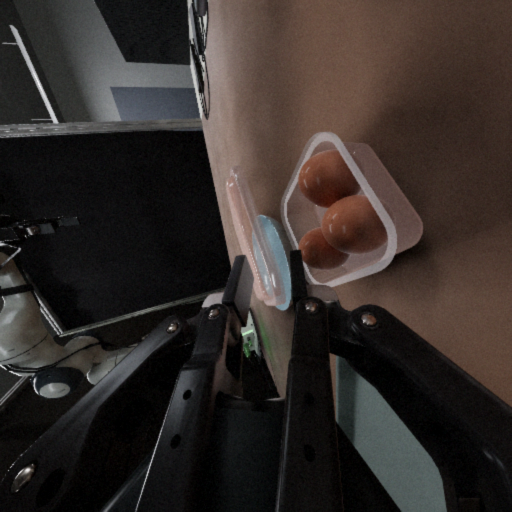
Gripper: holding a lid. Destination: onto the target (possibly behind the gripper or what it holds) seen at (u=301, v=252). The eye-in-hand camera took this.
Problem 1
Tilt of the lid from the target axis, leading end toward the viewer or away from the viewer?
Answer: toward

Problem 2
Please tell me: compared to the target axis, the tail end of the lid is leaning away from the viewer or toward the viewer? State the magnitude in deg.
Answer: 8° away

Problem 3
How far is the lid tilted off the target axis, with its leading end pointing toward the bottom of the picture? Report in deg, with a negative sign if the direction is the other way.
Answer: -4

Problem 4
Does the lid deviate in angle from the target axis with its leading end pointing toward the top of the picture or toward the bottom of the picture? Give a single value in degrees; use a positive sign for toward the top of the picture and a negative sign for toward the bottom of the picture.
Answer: 4

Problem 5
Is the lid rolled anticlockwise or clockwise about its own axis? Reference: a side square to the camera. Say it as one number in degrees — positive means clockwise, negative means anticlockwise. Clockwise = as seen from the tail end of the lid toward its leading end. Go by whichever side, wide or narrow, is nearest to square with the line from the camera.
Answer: -18

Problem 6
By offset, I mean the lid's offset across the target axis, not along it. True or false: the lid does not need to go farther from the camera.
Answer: True

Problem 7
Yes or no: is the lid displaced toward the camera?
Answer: No
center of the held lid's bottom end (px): [257, 245]
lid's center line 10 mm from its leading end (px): [246, 248]
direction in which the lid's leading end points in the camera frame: [0.95, -0.29, 0.11]
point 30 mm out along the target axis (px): [269, 260]

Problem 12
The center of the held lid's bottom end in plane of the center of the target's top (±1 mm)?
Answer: no
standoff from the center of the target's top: 35.2 mm
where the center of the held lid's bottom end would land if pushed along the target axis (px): [293, 237]
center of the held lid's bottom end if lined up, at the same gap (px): [263, 261]
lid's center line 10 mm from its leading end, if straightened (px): [246, 247]
